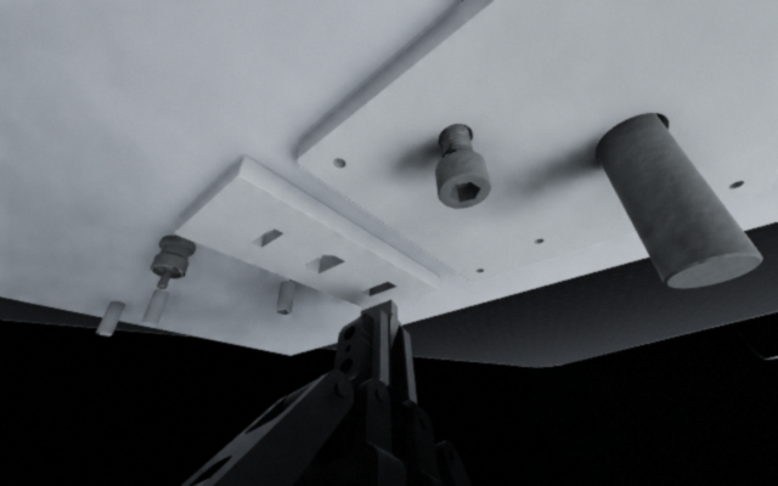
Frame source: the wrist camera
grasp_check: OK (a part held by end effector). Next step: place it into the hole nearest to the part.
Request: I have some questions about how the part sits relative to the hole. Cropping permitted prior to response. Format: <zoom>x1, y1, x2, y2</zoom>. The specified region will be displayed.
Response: <zoom>310, 230, 440, 360</zoom>
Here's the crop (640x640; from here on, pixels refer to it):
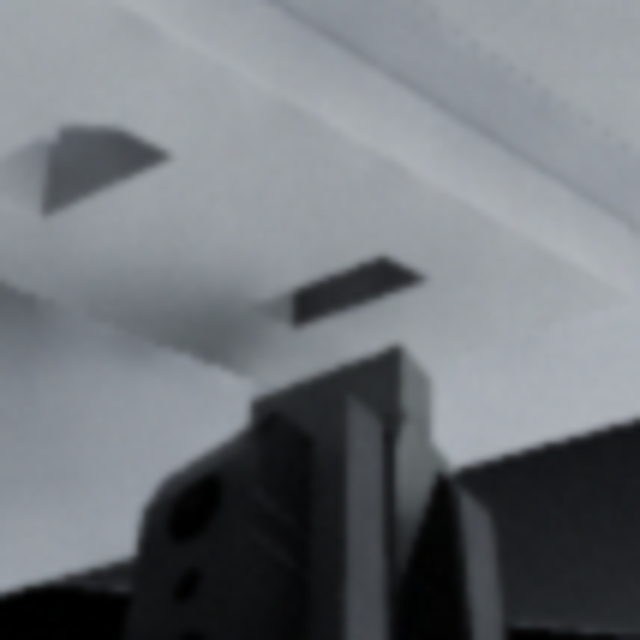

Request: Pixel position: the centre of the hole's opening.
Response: (336, 295)

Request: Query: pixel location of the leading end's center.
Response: (340, 391)

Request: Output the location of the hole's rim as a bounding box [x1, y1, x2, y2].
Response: [245, 257, 429, 330]

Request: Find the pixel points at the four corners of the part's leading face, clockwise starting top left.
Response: (250, 400), (402, 343), (432, 382), (283, 436)

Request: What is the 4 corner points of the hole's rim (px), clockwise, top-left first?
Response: (245, 309), (382, 257), (429, 280), (293, 330)

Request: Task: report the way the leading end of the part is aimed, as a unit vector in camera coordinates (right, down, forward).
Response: [0.02, -0.59, 0.81]

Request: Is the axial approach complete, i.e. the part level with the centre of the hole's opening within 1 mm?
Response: No

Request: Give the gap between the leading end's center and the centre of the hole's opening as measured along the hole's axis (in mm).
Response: 10.2 mm

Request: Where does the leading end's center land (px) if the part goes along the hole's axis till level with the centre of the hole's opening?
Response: (340, 301)

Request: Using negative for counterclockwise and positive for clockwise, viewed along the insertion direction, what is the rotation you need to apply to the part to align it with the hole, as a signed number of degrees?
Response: -10°

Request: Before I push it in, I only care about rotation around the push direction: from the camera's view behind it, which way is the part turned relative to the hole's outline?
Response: Clockwise

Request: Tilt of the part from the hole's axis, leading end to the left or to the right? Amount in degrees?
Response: Right, 3°

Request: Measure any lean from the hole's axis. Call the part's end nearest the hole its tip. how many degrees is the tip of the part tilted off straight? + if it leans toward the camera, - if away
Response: -21°
